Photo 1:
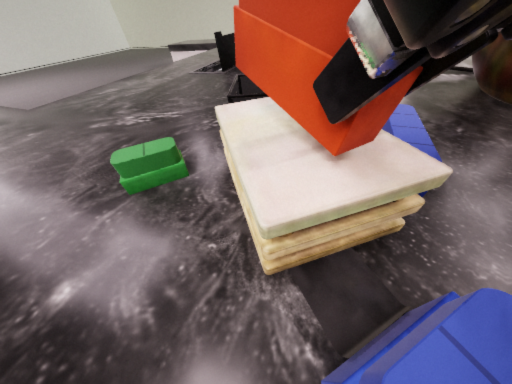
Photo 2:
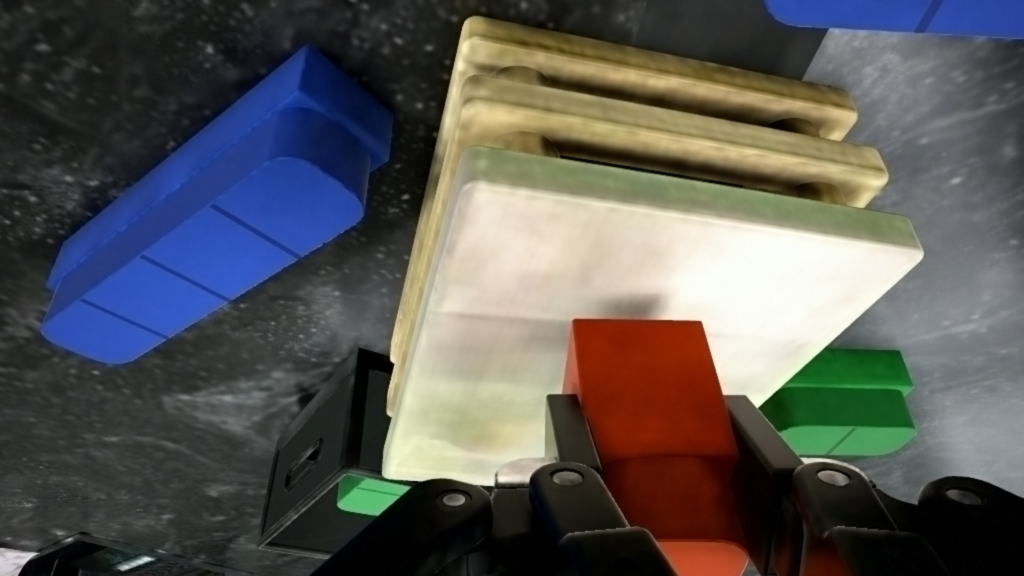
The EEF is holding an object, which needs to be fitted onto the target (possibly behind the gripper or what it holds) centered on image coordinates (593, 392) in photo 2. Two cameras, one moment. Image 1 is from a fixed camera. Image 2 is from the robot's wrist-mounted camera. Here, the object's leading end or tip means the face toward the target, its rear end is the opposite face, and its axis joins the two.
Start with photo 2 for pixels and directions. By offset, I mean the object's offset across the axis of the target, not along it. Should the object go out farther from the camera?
No

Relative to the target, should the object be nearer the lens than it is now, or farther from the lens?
Nearer

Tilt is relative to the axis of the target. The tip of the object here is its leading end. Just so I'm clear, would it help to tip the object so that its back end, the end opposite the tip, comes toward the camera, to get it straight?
No

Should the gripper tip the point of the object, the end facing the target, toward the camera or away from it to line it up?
Toward the camera

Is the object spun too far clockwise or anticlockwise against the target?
anticlockwise

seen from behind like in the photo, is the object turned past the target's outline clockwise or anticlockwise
anticlockwise
